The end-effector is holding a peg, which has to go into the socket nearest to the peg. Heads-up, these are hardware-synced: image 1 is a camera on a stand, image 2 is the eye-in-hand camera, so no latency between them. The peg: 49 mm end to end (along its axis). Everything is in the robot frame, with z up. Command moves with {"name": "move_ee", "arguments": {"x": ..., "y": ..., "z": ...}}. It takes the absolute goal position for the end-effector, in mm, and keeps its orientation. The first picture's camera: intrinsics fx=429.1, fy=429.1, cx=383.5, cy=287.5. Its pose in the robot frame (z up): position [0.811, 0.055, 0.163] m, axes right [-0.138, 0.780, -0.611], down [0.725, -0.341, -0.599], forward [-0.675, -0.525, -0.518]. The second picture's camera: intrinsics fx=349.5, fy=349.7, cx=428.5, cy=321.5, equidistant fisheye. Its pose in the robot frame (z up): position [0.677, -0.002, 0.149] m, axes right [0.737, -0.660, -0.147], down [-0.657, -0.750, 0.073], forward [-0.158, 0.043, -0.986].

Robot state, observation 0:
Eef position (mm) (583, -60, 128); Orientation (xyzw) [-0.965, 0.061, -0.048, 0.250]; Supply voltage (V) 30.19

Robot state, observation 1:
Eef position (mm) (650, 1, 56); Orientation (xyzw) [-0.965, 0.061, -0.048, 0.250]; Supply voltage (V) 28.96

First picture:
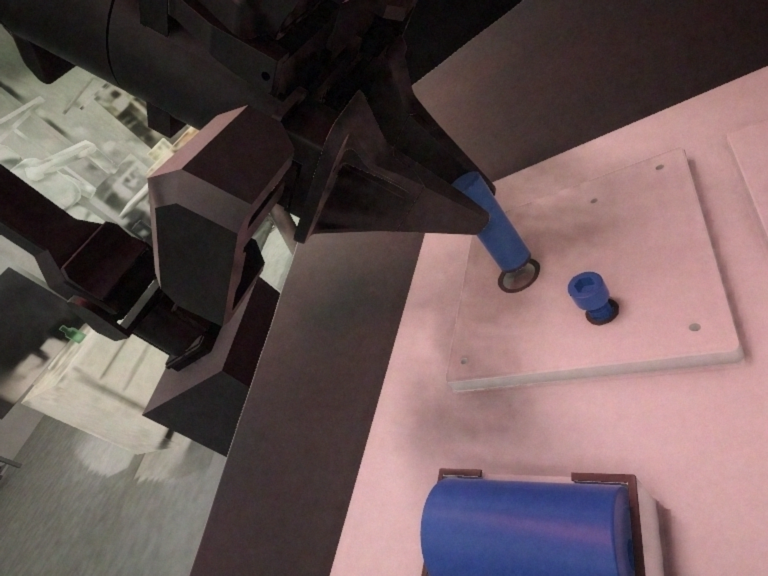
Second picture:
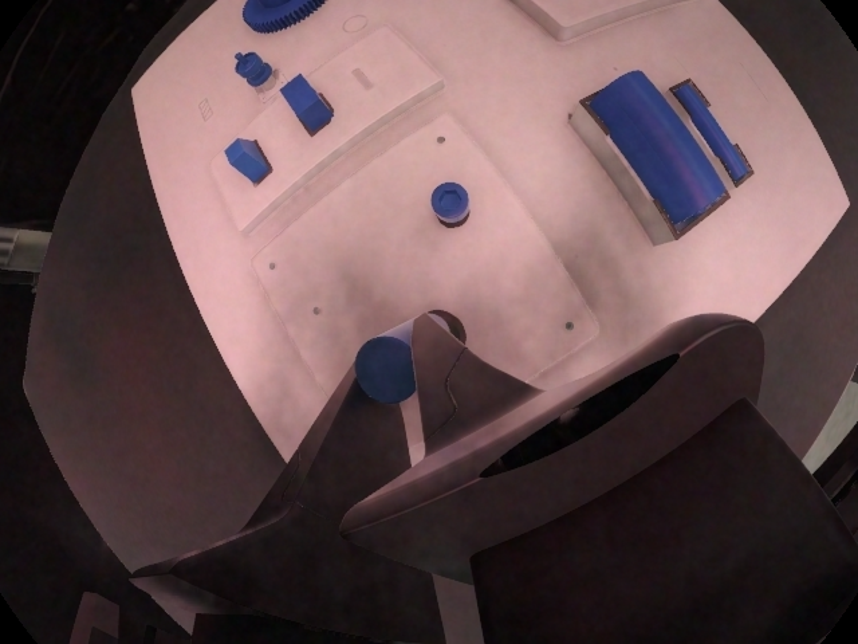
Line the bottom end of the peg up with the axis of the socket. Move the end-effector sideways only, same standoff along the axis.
{"name": "move_ee", "arguments": {"x": 650, "y": -2, "z": 56}}
